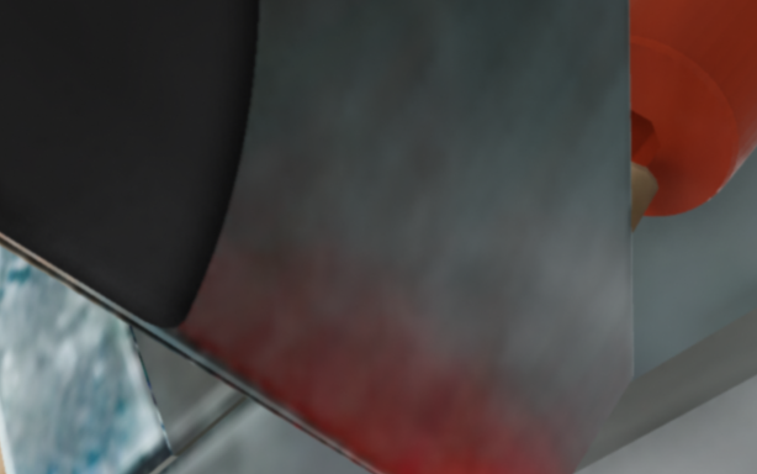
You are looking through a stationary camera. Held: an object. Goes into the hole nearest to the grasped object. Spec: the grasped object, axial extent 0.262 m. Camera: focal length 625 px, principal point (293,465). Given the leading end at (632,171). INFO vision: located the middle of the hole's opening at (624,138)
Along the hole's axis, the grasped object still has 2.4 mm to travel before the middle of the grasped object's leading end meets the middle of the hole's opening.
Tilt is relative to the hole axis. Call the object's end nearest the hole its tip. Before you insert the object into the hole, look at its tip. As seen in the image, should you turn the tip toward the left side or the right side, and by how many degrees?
The right side, 11 degrees
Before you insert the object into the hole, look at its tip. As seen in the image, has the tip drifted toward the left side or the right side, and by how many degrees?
The left side, 11 degrees
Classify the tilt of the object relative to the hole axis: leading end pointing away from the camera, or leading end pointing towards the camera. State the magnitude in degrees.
Towards, 10°
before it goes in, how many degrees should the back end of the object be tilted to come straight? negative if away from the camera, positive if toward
+10°
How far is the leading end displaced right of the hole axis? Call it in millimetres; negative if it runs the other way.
2.9
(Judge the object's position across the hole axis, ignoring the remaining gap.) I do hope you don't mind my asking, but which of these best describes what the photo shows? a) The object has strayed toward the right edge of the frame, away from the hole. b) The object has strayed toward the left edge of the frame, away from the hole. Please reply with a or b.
a
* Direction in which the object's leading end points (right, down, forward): [0.47, -0.87, -0.12]
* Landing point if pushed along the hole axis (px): (646,154)
